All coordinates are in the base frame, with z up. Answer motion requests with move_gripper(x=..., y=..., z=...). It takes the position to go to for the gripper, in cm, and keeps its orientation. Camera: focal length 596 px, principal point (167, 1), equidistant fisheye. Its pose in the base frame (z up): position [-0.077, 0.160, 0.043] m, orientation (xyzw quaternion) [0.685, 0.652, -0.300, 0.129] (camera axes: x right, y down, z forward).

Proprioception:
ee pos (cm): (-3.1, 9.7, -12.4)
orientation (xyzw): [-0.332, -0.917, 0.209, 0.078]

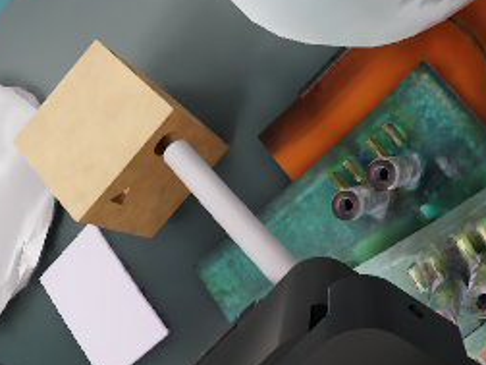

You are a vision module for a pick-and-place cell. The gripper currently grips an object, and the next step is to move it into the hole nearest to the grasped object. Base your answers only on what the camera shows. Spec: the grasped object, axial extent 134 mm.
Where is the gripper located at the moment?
(-3.1, 9.7, -12.4)
